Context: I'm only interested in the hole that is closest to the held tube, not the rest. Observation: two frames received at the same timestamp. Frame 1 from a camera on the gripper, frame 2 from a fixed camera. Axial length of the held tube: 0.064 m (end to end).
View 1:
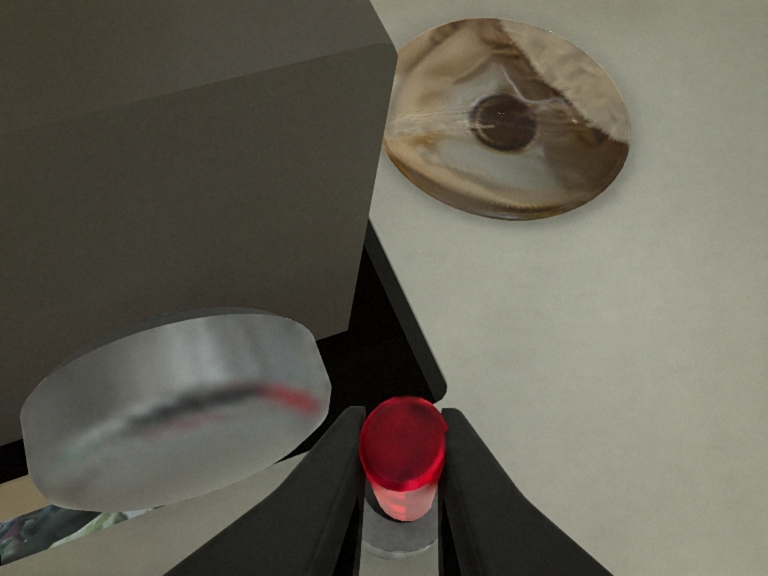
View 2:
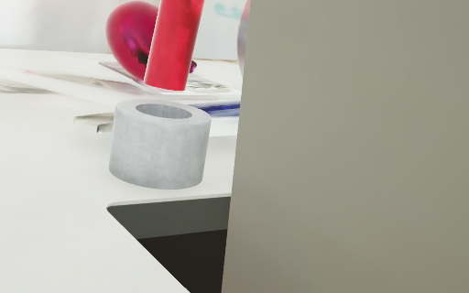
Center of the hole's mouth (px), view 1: (399, 485)
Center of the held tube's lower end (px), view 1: (405, 493)
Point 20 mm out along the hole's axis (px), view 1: (406, 468)
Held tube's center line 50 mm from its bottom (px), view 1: (391, 456)
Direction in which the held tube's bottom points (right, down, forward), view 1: [0.07, 0.41, 0.91]
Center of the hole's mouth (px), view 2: (164, 111)
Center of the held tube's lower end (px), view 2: (163, 87)
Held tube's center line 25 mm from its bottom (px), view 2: (183, 11)
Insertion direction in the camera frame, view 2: [-0.16, 0.95, 0.27]
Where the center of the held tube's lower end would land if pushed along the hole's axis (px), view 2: (161, 108)
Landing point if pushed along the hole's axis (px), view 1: (402, 498)

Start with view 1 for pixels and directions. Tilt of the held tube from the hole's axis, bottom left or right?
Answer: Right

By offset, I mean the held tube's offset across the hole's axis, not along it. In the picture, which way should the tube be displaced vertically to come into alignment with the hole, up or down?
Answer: Up

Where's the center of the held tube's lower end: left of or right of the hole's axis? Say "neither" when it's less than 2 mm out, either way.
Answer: neither

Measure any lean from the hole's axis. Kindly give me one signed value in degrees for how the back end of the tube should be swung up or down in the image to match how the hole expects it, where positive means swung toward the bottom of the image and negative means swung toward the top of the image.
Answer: -3°

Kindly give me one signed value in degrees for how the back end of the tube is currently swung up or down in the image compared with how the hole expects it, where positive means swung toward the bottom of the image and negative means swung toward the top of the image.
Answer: +3°

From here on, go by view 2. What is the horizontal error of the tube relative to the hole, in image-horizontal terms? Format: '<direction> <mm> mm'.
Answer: left 1 mm

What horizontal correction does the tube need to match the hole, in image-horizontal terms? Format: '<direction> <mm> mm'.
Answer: right 1 mm
